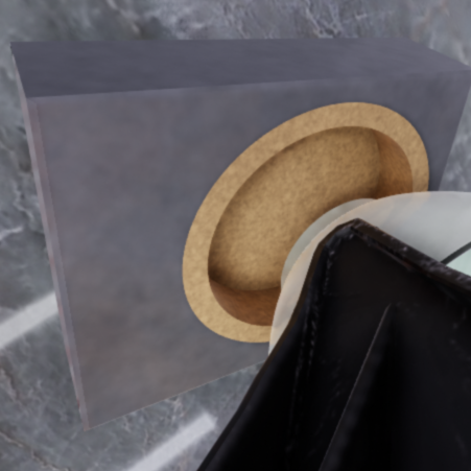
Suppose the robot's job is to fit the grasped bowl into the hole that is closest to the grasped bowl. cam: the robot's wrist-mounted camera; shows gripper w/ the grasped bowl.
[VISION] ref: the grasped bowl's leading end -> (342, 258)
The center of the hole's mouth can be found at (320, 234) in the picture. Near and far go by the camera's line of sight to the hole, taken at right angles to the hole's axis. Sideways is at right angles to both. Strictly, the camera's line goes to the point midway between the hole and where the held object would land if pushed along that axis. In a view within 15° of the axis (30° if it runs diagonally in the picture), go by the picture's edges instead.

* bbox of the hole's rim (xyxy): [207, 126, 412, 325]
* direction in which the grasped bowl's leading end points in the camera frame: [-0.53, -0.50, 0.69]
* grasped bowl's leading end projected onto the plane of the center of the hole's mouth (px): (339, 255)
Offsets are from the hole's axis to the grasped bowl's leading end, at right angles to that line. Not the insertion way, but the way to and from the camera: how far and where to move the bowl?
16.8 mm closer to the camera
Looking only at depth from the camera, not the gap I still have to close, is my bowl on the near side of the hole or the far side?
It's on the far side.
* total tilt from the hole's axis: 0.4°
